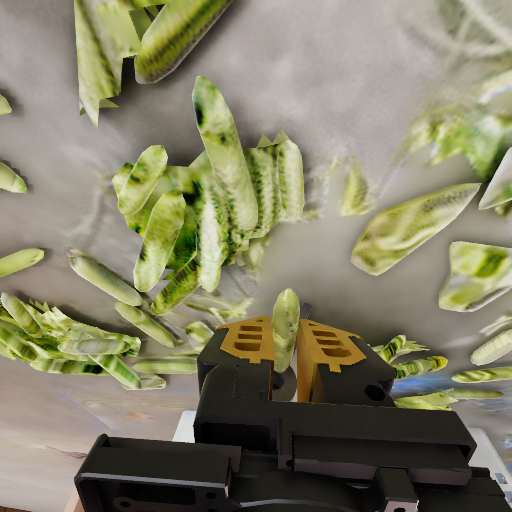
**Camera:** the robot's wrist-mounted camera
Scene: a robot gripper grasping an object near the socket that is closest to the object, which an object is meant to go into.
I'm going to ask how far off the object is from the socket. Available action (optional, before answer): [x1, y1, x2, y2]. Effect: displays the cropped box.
[230, 310, 330, 410]
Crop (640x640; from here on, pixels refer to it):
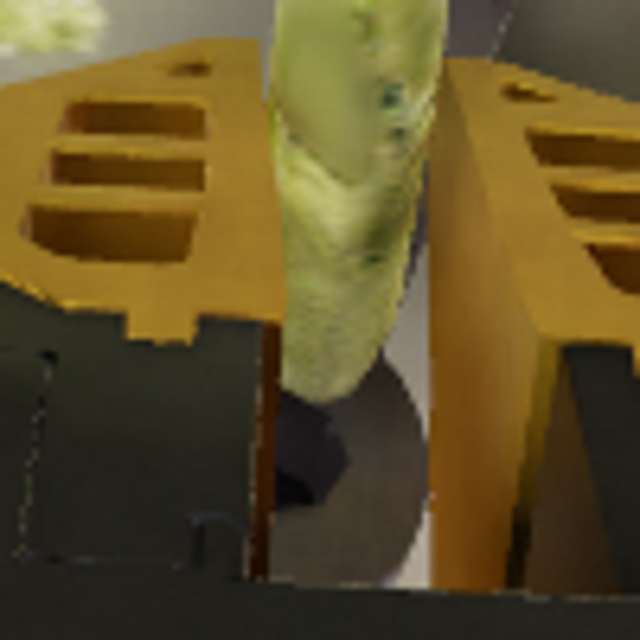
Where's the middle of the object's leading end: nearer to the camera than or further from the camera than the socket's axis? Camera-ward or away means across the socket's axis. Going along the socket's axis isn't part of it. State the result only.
further
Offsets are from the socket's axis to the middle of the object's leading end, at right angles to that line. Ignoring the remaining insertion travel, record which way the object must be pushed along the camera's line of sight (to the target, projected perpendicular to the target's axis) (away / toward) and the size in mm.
Toward, 5.9 mm
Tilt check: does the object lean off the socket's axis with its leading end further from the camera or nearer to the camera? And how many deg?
6 deg nearer
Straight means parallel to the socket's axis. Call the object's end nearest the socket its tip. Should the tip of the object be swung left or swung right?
It should be swung left.
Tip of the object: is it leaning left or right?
Right.
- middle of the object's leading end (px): x=312, y=394
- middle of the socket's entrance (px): x=272, y=448
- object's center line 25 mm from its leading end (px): x=332, y=235
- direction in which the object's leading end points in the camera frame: [-0.03, 0.81, 0.59]
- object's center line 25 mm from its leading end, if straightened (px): x=350, y=267
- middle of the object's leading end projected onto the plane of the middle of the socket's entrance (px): x=310, y=400
